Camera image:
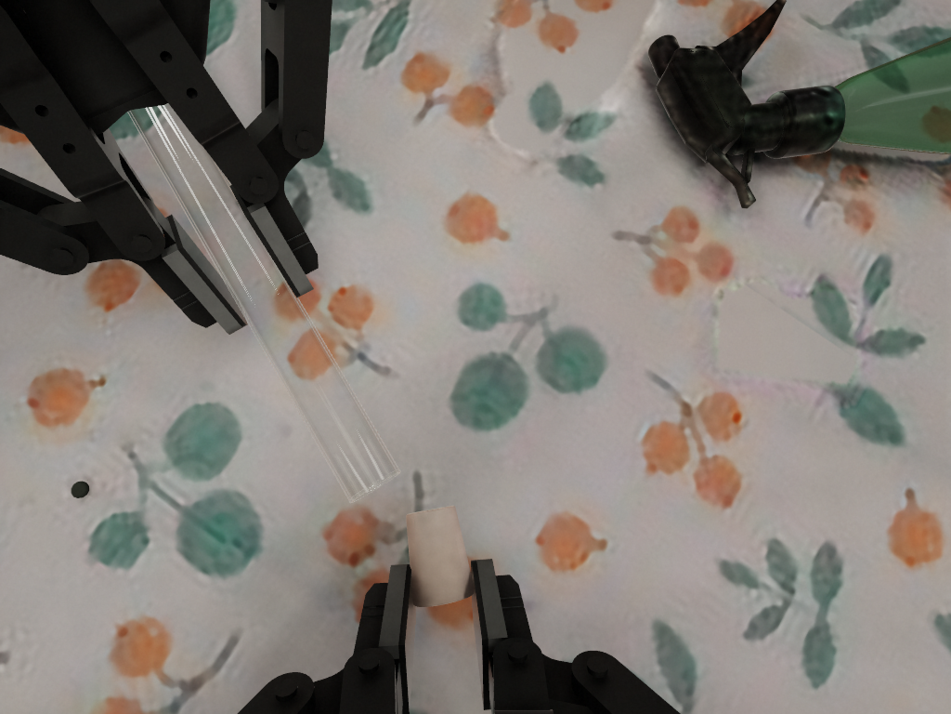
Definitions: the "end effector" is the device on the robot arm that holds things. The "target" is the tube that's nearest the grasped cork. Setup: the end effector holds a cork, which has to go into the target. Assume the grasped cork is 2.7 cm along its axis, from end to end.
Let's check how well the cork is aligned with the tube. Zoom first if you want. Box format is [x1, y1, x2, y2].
[290, 410, 560, 680]
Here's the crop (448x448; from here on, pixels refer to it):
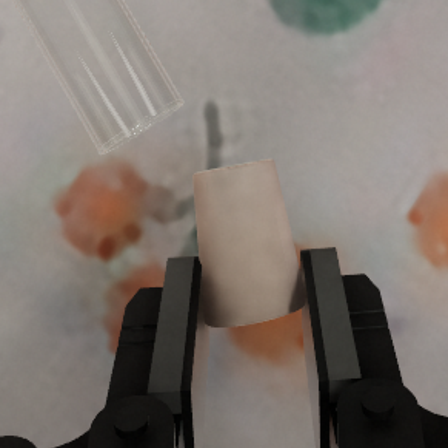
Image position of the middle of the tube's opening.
[143, 128]
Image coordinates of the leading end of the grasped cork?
[233, 165]
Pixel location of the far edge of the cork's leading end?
[231, 165]
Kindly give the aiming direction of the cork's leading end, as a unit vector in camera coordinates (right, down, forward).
[-0.18, -0.96, 0.23]
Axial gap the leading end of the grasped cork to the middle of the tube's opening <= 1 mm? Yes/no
No
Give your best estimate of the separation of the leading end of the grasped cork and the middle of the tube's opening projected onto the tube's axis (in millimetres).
15.7 mm
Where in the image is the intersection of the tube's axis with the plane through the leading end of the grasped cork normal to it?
[182, 196]
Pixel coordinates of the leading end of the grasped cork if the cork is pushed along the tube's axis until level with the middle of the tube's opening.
[191, 95]
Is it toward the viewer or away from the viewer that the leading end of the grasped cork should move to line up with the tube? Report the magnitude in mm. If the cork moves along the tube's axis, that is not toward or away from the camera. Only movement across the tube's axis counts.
Unclear from this view: probably between 8.0 mm toward and 13.0 mm away. I'd look again from closer, or from another side.
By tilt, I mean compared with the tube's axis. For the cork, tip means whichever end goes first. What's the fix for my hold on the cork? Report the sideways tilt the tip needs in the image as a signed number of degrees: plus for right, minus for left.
-22.0°
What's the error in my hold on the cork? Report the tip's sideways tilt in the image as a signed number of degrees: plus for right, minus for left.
22.0°
